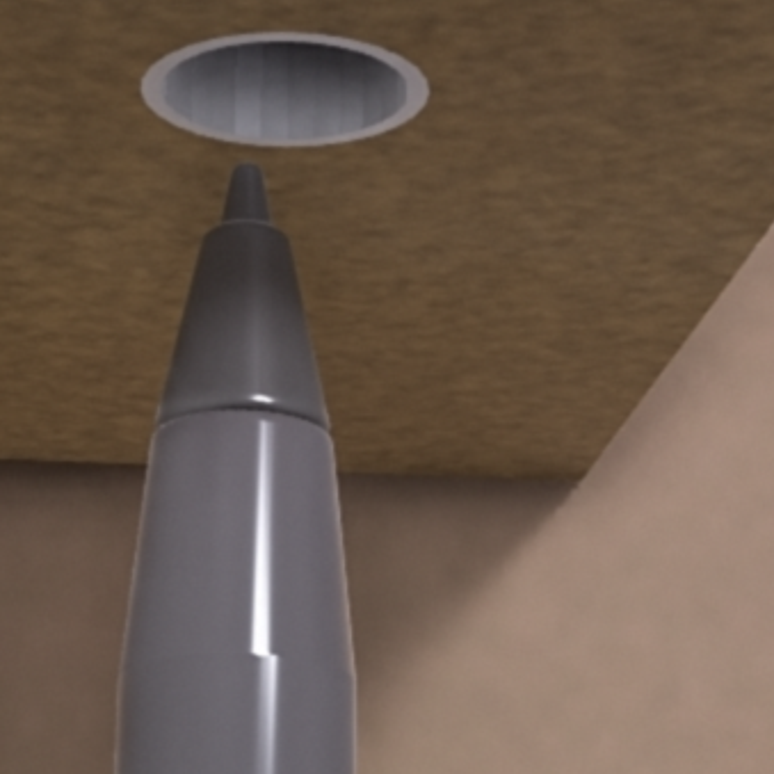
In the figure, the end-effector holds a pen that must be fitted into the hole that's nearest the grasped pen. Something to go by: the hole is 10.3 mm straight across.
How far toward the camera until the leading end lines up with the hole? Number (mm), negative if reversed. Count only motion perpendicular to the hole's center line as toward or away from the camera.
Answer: 0.0
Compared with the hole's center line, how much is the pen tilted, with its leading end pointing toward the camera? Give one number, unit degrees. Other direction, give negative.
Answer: -2.6
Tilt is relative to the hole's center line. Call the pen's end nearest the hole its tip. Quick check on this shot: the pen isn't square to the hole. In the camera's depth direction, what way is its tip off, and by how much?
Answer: Away from the camera, 2.6°
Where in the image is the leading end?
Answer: (247, 161)
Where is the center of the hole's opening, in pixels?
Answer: (284, 92)
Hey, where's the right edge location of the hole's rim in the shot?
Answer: (409, 94)
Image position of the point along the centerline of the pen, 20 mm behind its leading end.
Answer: (238, 632)
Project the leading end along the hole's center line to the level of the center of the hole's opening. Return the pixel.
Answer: (248, 91)
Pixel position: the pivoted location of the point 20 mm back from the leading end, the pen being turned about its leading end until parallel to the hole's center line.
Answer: (238, 637)
